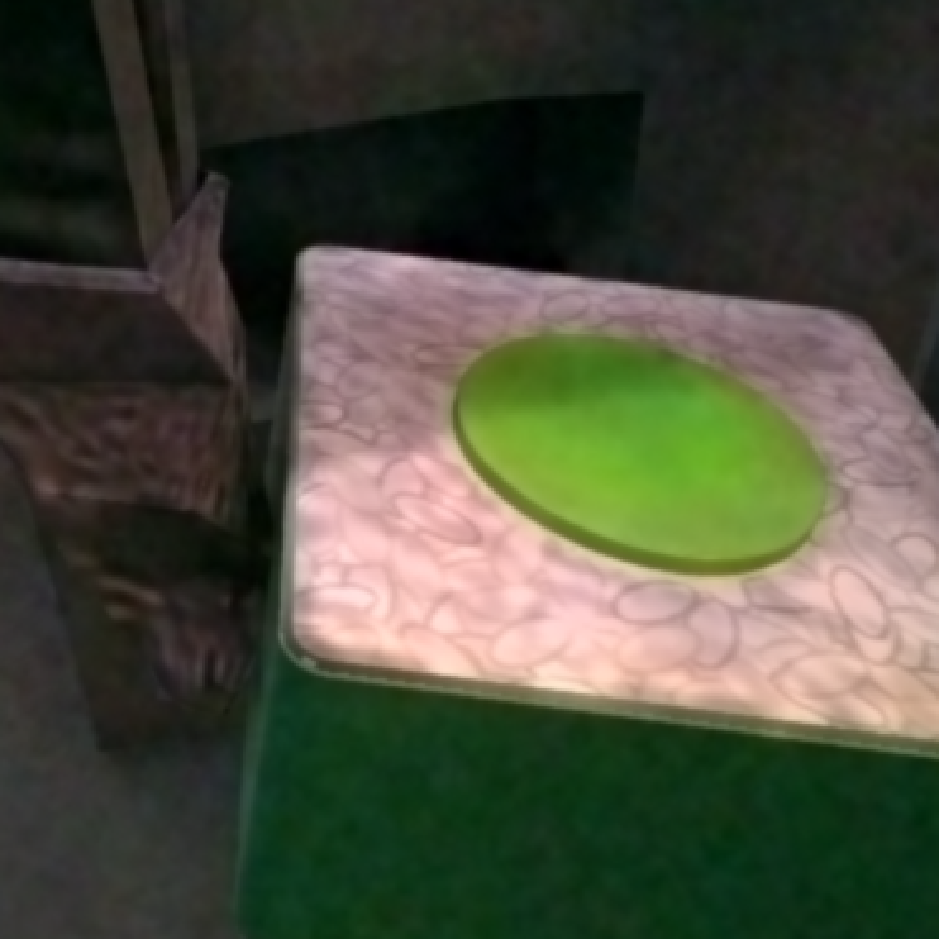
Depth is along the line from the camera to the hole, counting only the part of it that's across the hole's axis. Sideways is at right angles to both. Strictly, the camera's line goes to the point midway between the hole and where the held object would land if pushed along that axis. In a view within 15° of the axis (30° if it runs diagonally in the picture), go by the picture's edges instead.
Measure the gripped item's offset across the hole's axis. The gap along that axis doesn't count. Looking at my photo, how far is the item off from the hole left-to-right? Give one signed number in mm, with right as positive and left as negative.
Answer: +6.9 mm
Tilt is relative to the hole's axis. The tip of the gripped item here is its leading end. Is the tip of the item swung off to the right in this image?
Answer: Yes.
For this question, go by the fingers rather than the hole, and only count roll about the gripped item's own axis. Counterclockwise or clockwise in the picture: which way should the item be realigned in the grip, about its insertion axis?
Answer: counterclockwise
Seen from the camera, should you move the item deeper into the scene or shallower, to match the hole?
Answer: Shallower
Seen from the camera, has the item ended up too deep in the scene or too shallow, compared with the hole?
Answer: Too deep
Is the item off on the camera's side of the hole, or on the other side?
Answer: the other side
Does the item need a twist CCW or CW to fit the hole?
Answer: It needs a 13° twist CCW.
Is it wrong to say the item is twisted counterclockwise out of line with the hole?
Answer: Yes
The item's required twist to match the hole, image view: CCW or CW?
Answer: CCW
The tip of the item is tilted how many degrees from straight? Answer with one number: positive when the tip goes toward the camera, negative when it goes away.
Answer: -8°
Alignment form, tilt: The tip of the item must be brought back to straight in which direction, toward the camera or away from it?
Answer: The tip must be brought back 8° toward the camera.
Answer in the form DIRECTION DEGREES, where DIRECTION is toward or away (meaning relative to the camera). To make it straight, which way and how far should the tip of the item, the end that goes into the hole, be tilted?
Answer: toward 8
